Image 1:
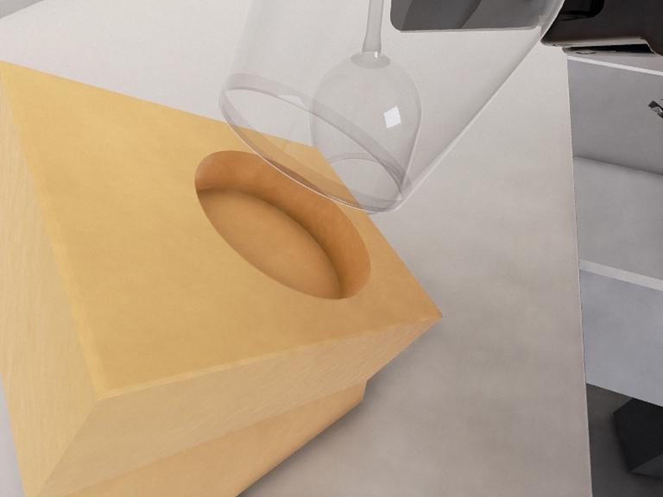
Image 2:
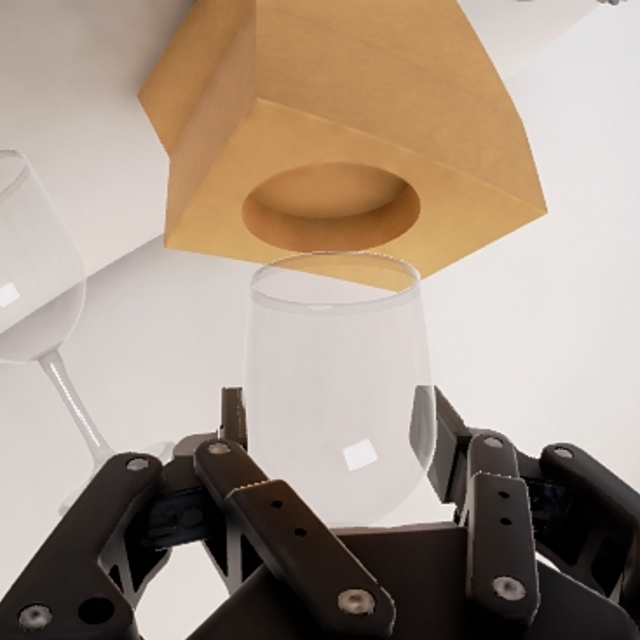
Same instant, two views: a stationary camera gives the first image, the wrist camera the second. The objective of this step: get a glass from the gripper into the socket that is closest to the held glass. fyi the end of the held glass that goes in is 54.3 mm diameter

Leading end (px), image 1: x=316, y=147
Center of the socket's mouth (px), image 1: x=291, y=218
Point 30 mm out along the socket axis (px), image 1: x=357, y=132
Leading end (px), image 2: x=334, y=281
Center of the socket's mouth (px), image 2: x=331, y=214
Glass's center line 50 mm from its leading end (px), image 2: x=339, y=446
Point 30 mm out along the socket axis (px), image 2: x=337, y=303
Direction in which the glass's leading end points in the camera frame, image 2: [-0.01, -1.00, 0.06]
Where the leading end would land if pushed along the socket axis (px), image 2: x=330, y=223
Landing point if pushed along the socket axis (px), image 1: x=275, y=204

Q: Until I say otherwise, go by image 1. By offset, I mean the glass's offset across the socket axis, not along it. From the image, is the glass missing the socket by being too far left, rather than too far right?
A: Yes

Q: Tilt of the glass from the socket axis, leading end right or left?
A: Right

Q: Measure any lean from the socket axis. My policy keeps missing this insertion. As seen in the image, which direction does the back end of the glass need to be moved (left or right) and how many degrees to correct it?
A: Right, 5 degrees

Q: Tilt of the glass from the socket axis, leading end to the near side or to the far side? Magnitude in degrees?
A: Near side, 1°

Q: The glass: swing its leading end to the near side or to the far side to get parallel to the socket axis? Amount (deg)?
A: Far side, 1°

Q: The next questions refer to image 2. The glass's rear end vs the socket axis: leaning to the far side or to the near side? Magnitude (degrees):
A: Far side, 6°

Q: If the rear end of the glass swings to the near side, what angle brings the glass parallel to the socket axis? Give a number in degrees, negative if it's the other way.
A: 6

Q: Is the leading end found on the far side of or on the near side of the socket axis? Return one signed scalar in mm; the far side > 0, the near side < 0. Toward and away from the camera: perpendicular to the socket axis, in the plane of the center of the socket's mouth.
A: 5.8

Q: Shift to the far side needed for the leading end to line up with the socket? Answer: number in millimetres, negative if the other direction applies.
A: -5.8
